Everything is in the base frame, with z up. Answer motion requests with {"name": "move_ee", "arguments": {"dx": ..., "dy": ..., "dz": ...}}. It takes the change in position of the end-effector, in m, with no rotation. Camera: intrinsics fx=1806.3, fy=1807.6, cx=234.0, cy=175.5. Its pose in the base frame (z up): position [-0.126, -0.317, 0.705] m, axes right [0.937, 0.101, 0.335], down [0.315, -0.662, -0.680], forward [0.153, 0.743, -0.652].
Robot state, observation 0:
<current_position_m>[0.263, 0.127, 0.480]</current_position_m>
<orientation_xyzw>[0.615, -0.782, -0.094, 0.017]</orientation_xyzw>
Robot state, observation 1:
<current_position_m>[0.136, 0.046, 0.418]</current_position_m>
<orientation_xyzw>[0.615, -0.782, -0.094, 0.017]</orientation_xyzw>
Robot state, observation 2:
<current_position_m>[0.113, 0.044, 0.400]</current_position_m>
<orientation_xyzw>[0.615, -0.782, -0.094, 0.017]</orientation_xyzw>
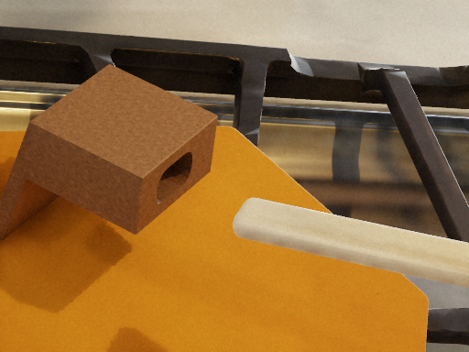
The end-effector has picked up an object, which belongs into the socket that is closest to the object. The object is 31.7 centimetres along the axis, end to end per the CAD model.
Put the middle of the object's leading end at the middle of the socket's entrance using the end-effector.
{"name": "move_ee", "arguments": {"dx": -0.020, "dy": 0.018, "dz": -0.010}}
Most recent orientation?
[0.615, -0.782, -0.094, 0.017]
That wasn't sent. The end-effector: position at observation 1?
[0.136, 0.046, 0.418]
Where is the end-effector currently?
[0.113, 0.044, 0.400]
